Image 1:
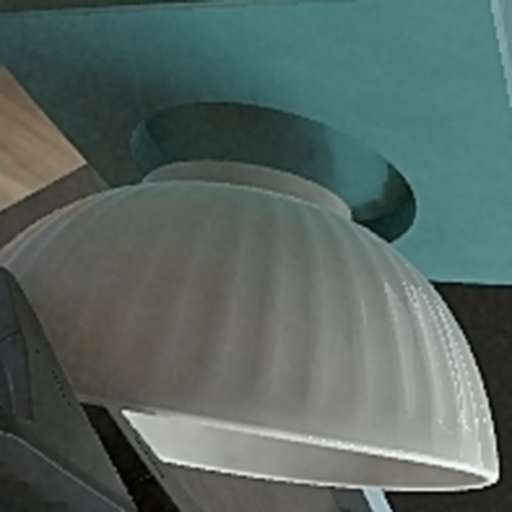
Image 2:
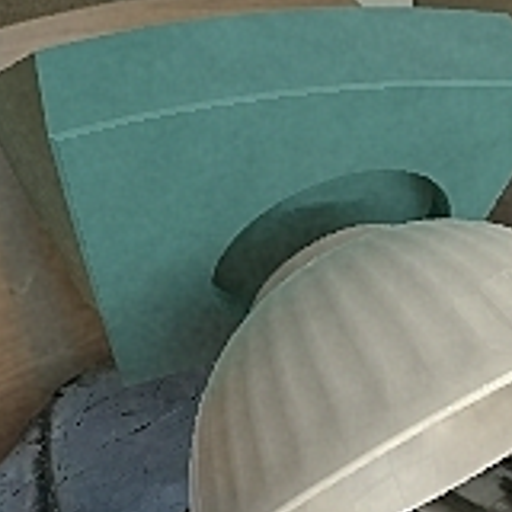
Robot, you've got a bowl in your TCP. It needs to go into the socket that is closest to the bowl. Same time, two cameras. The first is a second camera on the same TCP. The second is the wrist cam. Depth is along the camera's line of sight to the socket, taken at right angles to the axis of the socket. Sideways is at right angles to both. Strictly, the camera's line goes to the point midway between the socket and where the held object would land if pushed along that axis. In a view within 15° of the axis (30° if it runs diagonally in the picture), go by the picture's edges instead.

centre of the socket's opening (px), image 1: (270, 188)
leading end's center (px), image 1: (245, 207)
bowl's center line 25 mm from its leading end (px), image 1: (229, 297)
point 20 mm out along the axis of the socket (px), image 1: (251, 254)
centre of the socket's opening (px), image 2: (335, 257)
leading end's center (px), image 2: (332, 287)
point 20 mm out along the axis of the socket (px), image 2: (359, 311)
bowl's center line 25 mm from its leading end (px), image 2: (372, 353)
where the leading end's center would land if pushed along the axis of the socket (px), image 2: (322, 266)
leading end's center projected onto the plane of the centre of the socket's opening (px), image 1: (253, 180)
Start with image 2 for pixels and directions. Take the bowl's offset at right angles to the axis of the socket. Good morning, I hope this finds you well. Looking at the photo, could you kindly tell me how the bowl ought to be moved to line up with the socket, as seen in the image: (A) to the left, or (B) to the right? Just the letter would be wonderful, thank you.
B
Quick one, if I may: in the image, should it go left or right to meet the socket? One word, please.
right
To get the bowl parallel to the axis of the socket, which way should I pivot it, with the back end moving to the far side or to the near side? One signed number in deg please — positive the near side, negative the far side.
-1
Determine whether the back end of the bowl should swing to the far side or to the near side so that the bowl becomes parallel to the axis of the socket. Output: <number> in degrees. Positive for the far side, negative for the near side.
1
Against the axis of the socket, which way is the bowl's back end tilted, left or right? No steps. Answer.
right
